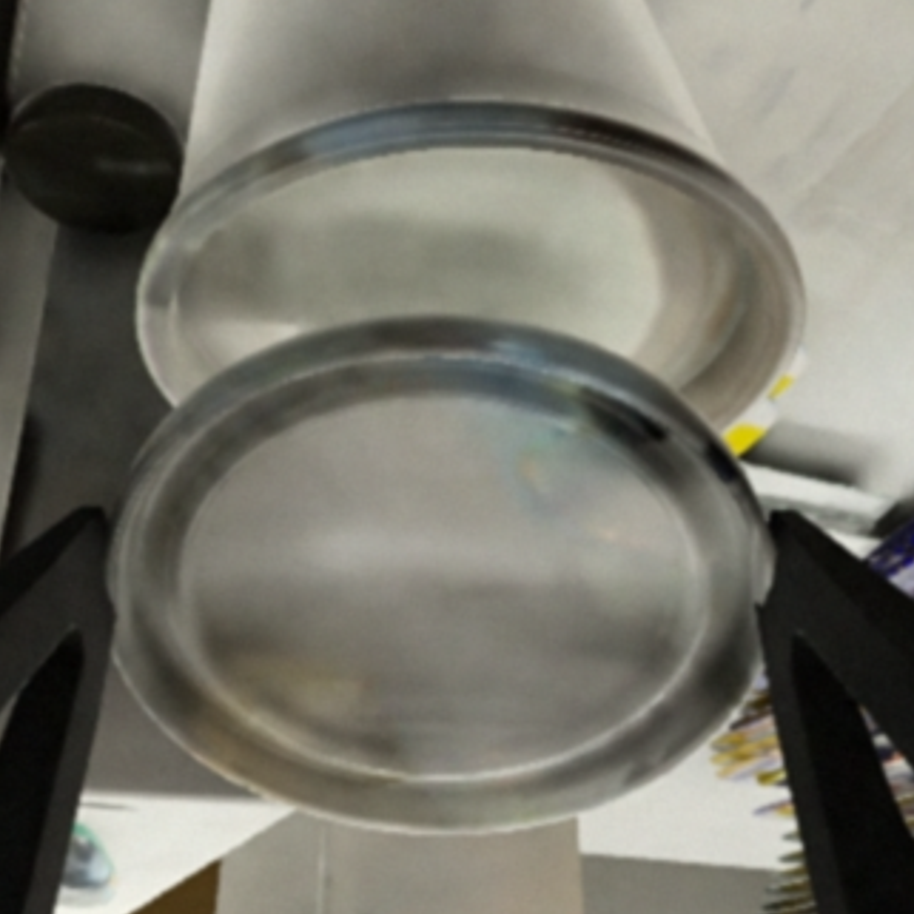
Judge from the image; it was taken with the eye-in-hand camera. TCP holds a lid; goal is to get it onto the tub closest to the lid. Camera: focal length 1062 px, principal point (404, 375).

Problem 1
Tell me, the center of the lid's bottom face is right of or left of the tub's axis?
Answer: left
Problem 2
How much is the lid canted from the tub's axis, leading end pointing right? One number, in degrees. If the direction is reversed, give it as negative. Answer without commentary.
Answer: 0
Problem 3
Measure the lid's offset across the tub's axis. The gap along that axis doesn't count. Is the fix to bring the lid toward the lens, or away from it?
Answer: Toward the lens, 8.1 mm.
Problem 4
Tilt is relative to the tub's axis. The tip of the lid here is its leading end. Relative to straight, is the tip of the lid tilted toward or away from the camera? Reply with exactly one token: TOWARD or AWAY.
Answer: AWAY
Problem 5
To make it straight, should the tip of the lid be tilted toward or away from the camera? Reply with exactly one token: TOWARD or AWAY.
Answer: TOWARD
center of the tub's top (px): (465, 365)
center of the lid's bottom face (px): (435, 588)
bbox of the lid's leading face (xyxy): [113, 309, 764, 789]
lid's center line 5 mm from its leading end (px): (435, 616)
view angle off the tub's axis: 56°
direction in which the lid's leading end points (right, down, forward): [0.04, -0.55, 0.84]
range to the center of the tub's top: 15.0 cm
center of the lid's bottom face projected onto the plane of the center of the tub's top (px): (435, 396)
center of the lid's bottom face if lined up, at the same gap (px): (469, 563)
